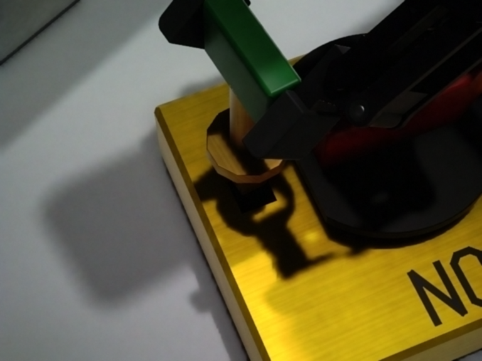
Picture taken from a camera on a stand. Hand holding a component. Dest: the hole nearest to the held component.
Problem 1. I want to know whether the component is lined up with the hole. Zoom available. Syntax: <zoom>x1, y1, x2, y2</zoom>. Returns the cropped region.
<zoom>200, 110, 300, 210</zoom>
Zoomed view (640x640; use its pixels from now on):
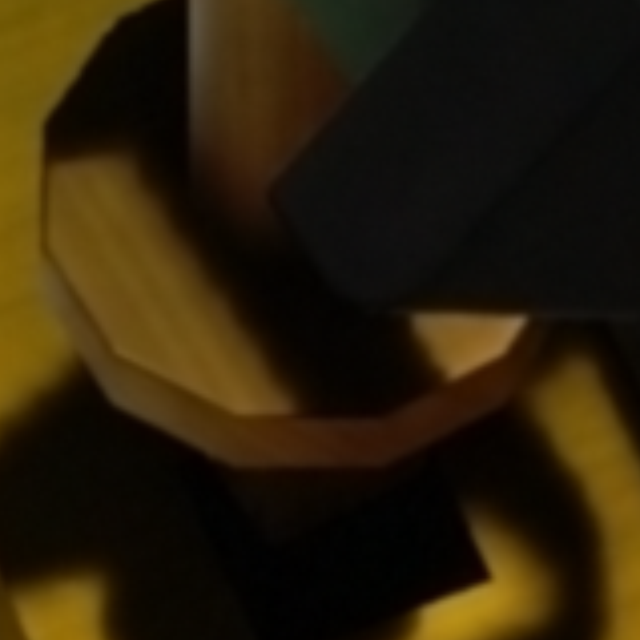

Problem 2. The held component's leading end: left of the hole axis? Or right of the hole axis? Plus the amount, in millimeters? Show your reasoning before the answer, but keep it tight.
Leading end at (300, 462), hole at (334, 521)
Gap along the axis ≈ 0.8 mm
Pushed straight in, it lands at (300, 470)
Its miss has a component of 33.6 px left
Scale that way ≈ 20.59 px/mm
Offset = 33.6 / 20.59 = 1.6 mm
=> Left, 1.6 mm

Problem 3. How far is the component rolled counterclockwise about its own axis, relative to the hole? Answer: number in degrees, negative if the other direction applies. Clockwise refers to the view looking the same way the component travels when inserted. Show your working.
Across its leading end, its midline runs from (229, 499) to (371, 426)
Matched to the hole, that would run from (224, 490) to (376, 435)
So it's rolled about 8° counterclockwise
=> 8

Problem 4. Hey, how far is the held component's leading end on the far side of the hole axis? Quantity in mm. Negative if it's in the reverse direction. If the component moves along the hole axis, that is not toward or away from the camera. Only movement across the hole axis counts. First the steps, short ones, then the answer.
Leading end at (300, 462), hole at (334, 521)
Gap along the axis ≈ 0.8 mm
Pushed straight in, it lands at (300, 470)
Its miss has a component of 50.9 px away from the camera
Scale that way ≈ 18.32 px/mm
Offset = 50.9 / 18.32 = 2.8 mm
=> 2.8

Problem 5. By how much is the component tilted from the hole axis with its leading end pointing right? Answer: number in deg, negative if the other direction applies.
-1
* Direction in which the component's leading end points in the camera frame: [-0.01, 0.47, 0.88]
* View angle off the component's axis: 28 degrees
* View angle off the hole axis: 27 degrees
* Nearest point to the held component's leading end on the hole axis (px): (334, 513)
